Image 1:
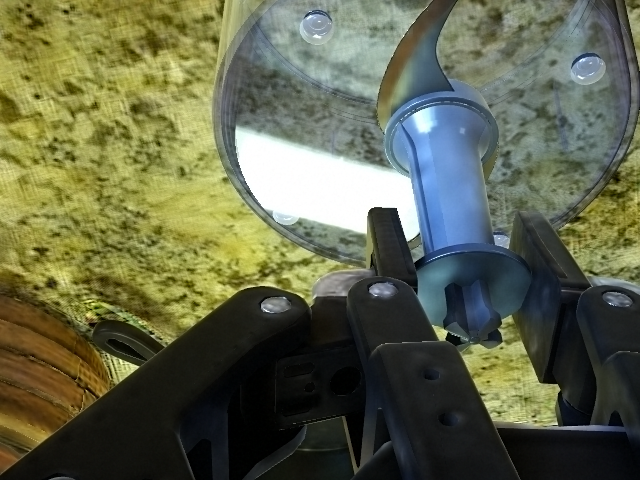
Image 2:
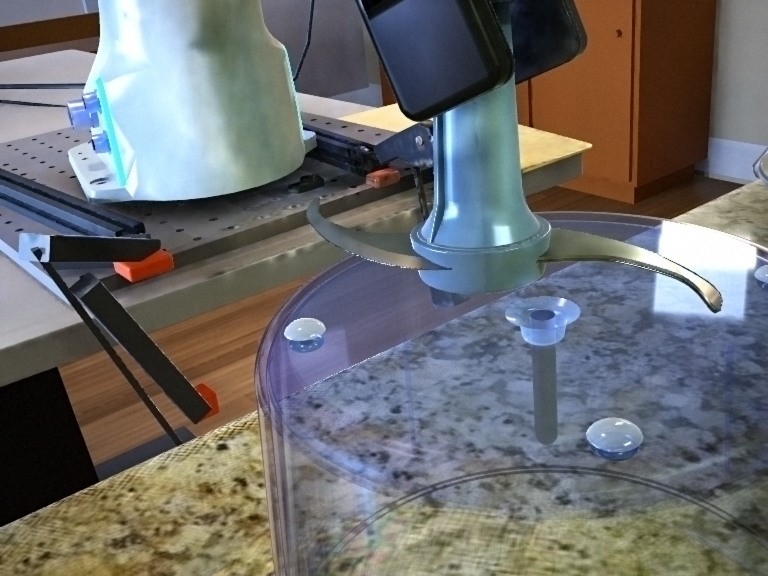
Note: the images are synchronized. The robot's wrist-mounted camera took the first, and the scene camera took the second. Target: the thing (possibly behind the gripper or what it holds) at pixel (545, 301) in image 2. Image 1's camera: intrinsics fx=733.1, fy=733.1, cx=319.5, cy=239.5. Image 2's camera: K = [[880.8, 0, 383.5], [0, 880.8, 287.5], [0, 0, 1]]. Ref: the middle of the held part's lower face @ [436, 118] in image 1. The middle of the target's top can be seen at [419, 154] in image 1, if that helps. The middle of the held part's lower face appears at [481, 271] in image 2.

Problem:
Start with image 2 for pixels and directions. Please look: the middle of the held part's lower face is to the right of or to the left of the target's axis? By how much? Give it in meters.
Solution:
0.0127 m left
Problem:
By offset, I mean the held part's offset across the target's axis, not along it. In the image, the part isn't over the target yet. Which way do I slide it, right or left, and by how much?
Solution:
Right, 12.7 mm
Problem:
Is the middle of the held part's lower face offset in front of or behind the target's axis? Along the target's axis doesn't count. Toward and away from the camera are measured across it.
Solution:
behind
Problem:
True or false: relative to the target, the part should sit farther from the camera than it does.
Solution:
False
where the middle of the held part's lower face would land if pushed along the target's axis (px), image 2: [482, 284]
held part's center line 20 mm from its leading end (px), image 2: [477, 179]
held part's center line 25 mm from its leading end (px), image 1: [448, 185]
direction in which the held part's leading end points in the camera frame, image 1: [0.00, -0.75, 0.66]
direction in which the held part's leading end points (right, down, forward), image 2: [0.08, 0.93, 0.36]
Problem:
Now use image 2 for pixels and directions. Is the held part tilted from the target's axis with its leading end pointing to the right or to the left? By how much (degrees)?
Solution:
0°
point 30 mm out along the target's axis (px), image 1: [424, 235]
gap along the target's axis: 0.0030 m
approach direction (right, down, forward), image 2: [0.09, 0.91, 0.41]
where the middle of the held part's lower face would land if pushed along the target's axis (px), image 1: [436, 111]
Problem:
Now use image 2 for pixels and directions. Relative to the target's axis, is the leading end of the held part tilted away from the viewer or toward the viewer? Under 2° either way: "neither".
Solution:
toward
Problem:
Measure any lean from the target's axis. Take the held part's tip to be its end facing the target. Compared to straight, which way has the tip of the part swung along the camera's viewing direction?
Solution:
Toward the camera
